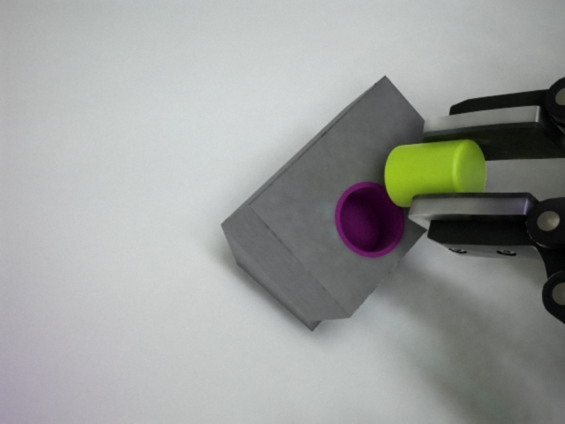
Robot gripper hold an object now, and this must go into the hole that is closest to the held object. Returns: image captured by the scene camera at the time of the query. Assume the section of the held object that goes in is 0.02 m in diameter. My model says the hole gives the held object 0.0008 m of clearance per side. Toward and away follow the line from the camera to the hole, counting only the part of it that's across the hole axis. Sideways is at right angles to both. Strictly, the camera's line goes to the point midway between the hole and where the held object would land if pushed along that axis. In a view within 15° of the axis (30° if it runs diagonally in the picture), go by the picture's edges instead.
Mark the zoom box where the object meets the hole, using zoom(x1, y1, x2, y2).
zoom(300, 100, 510, 310)
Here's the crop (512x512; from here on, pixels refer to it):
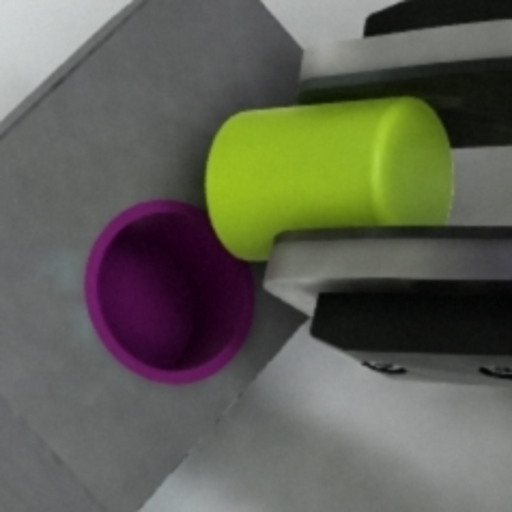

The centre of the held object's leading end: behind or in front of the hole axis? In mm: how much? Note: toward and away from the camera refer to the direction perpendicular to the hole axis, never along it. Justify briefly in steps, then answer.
Leading end at (247, 186), hole at (171, 291)
Gap along the axis ≈ 7.9 mm
Pushed straight in, it lands at (218, 200)
Its miss has a component of 80.1 px away from the viewer
Scale that way ≈ 6.52 px/mm
Offset = 80.1 / 6.52 = 12.3 mm
So: behind, 12.3 mm

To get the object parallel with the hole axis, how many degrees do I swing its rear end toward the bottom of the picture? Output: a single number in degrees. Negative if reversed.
-19

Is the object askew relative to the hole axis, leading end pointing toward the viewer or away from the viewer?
toward

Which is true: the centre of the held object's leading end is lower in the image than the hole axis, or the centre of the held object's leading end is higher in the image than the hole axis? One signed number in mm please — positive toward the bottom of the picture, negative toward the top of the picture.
-8.6

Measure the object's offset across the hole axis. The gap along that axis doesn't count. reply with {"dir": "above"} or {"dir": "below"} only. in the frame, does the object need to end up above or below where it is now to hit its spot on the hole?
{"dir": "below"}

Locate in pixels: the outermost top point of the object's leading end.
(237, 111)

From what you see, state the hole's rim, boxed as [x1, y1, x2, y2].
[96, 212, 243, 371]

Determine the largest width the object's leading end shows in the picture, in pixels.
149 px

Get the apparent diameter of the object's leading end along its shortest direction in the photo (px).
85 px

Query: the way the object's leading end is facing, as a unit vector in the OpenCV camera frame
[-0.72, -0.01, 0.70]

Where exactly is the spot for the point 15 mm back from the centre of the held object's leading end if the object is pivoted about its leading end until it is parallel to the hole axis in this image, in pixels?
(309, 156)
